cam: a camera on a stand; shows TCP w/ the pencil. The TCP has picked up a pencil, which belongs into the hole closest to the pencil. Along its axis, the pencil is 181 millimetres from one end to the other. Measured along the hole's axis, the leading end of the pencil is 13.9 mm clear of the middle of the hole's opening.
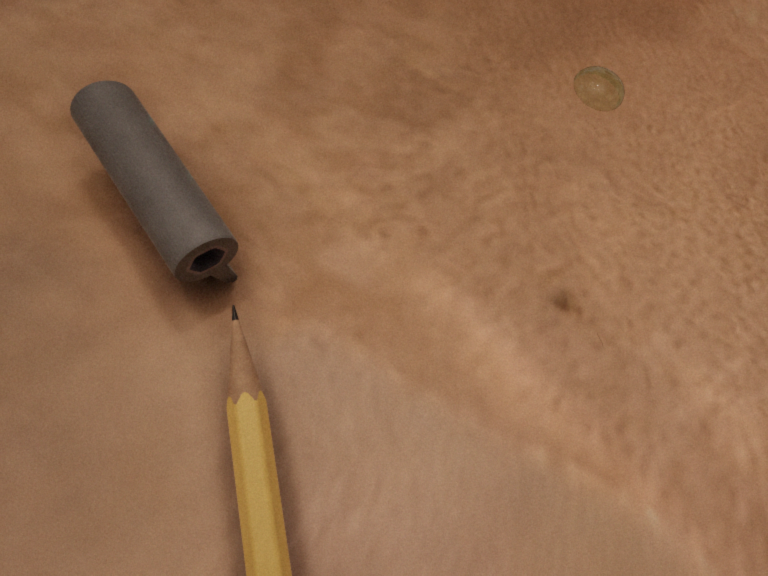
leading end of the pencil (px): [233, 304]
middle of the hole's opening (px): [207, 260]
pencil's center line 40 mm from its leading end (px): [260, 510]
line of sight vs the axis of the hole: 63.3°
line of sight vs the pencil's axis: 70.5°
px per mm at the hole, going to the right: 4.6
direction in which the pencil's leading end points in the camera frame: [-0.22, -0.92, 0.31]
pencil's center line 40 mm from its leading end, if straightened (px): [343, 470]
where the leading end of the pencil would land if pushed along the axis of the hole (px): [199, 254]
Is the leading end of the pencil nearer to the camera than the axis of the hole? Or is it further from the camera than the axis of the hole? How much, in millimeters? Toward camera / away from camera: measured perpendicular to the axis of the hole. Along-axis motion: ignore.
nearer, 4.4 mm
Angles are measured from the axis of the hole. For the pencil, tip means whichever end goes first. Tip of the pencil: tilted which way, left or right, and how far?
23.5° to the right
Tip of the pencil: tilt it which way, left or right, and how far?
23.5° to the left
